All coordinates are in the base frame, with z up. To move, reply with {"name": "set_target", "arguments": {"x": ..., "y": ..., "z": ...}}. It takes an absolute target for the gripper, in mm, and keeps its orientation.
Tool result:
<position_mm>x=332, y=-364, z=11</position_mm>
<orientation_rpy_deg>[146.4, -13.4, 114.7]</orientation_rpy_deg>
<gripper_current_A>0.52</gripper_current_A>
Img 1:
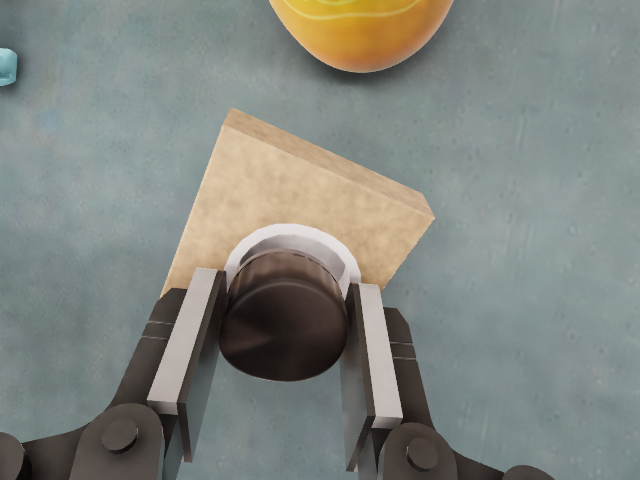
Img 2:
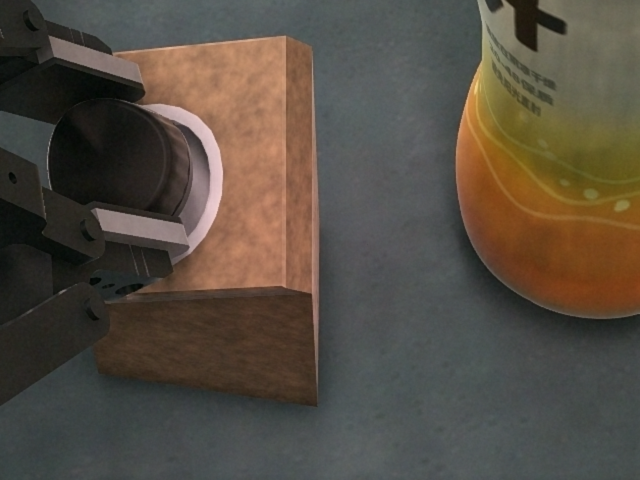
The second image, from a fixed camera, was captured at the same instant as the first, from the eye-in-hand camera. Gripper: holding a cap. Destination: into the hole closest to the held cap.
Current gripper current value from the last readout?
0.52 A
